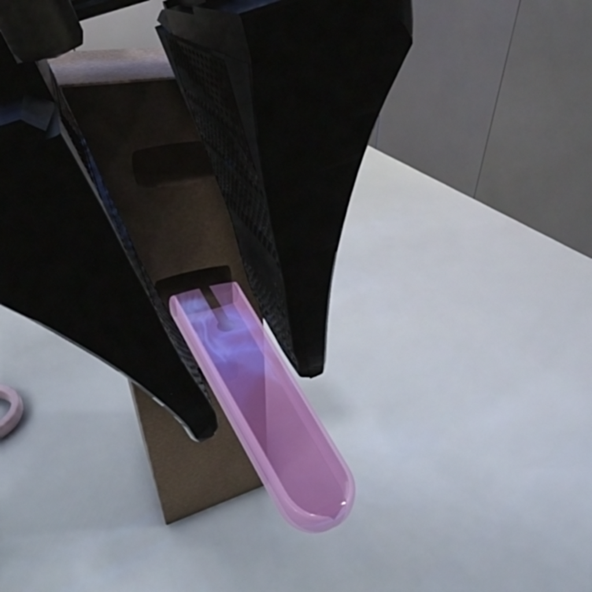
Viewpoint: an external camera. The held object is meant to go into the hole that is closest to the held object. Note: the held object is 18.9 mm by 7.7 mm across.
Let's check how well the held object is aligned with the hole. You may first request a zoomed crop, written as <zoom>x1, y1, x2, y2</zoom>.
<zoom>30, 200, 340, 510</zoom>
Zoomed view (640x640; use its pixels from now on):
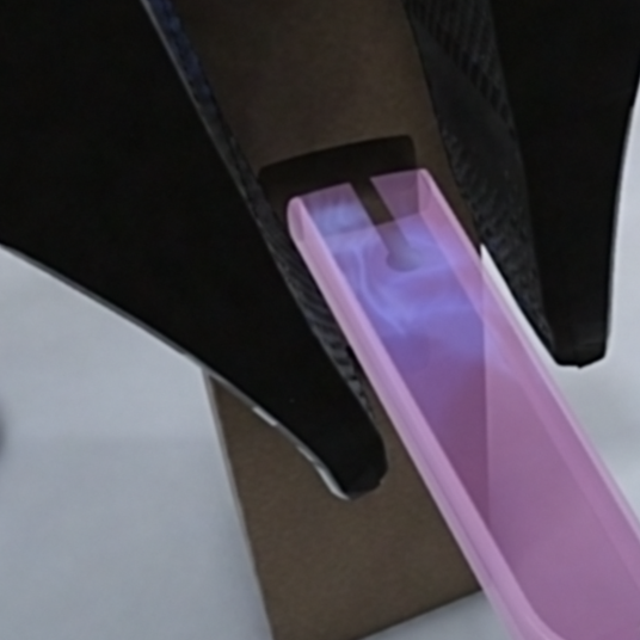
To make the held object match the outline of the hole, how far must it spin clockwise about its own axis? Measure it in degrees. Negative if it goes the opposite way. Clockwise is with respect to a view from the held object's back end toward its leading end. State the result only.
-1.1
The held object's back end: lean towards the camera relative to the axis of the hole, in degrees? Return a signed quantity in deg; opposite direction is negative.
-1.4
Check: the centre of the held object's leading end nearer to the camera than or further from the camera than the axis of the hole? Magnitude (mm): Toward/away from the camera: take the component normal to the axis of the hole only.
1.8 mm further
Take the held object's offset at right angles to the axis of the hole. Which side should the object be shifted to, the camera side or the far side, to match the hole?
The camera side, 1.8 mm.
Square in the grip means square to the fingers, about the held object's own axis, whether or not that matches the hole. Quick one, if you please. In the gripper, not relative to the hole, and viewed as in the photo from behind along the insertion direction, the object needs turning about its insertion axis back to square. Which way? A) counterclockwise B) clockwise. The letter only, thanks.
A
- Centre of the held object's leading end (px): [361, 205]
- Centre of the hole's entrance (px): [340, 178]
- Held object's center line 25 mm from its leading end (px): [430, 326]
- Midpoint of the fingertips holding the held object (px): [446, 354]
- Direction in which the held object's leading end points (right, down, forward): [-0.44, -0.53, 0.72]
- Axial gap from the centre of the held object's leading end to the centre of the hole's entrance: 5.0 mm
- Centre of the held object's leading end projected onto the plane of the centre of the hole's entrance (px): [350, 185]
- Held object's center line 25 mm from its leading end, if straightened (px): [428, 322]
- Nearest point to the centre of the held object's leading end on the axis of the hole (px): [351, 197]
